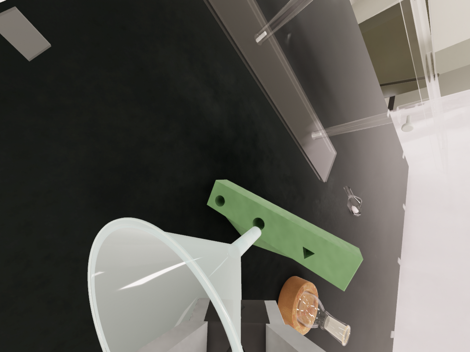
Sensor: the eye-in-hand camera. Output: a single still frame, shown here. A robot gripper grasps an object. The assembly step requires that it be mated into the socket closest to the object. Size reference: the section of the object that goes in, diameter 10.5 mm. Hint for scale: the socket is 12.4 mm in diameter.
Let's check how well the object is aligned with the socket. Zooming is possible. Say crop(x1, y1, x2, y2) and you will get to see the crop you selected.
crop(210, 180, 310, 280)
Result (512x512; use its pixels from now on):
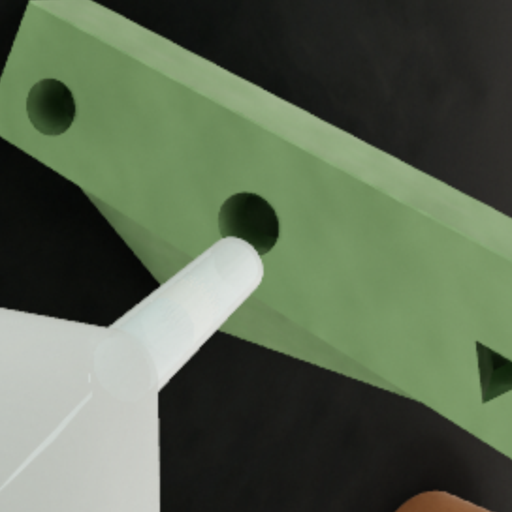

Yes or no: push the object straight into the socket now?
No. Tilt the object's rear end 5 deg up in the image, pivoting on its leading end. Move the object 3 mm left and 3 mm up in the image. Then push it straight in.
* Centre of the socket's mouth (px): (248, 224)
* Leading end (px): (235, 265)
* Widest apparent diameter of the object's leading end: 60 px
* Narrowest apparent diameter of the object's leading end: 49 px
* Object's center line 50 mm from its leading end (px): (83, 404)
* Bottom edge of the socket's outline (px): (248, 256)
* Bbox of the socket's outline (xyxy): [218, 192, 279, 257]
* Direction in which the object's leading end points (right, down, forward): [0.50, -0.09, 0.86]
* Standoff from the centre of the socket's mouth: 14 mm
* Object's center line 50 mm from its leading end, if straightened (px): (93, 372)
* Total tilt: 6 deg
